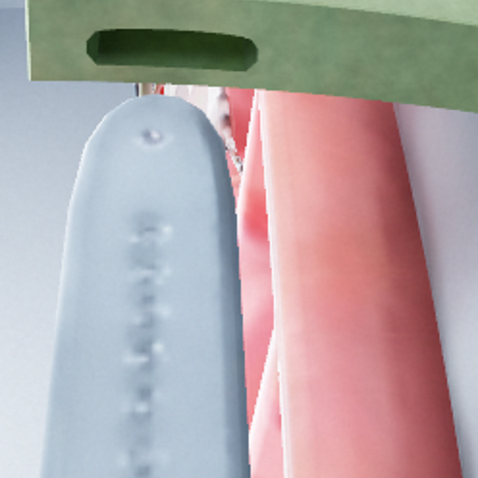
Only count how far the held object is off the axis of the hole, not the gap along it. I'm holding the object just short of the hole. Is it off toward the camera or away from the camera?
It's off away from the camera.
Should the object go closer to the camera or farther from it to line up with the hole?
Closer
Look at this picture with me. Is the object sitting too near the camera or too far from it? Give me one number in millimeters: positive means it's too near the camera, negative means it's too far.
-3.4 mm
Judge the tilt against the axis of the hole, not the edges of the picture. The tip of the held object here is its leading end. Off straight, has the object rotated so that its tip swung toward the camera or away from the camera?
Away from the camera
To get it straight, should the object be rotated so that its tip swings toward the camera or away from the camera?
Toward the camera
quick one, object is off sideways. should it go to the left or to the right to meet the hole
to the right
